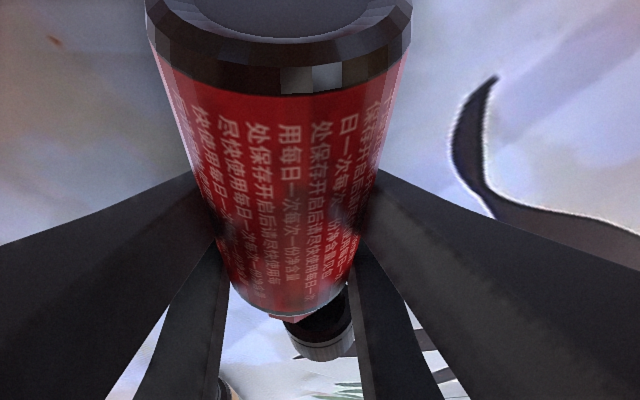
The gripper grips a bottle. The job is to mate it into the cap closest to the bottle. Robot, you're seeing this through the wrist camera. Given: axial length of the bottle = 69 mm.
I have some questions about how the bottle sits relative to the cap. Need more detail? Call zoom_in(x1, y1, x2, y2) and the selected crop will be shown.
zoom_in(110, 100, 410, 400)
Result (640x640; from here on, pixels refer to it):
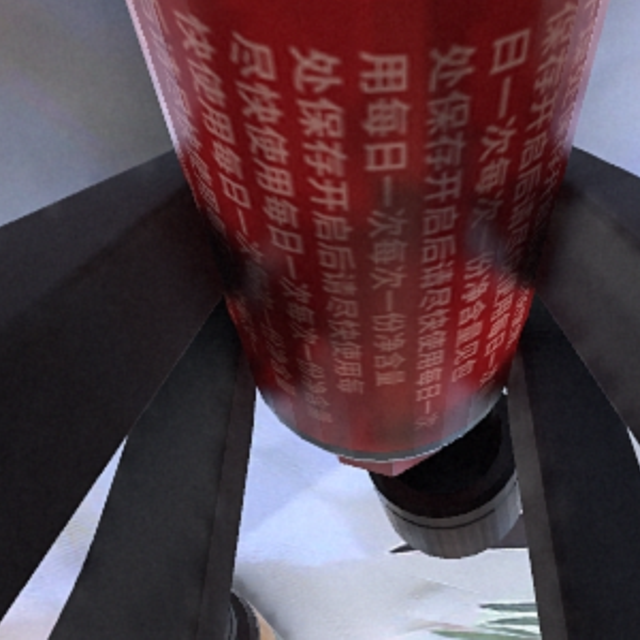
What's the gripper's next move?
Tilt the bottle's rear end 7° left and 7° away from the camera, pivoting on its leading end. Shift the bottle 5.4 mm right and 0.8 mm away from the camera. Then push it straight in.
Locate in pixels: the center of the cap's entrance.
[441, 434]
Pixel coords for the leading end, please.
[385, 408]
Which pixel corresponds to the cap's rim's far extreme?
[425, 382]
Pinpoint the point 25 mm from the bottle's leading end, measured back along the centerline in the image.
[382, 289]
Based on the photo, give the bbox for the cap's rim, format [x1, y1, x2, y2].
[380, 380, 501, 493]
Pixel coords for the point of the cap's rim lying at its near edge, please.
[458, 490]
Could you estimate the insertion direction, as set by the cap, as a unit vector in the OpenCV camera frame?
[0.11, 0.67, 0.74]
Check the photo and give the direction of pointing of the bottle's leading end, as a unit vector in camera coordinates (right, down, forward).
[-0.05, 0.60, 0.80]
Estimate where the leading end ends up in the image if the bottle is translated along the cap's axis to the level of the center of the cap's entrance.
[400, 453]
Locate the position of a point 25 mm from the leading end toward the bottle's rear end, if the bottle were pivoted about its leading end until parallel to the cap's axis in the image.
[338, 269]
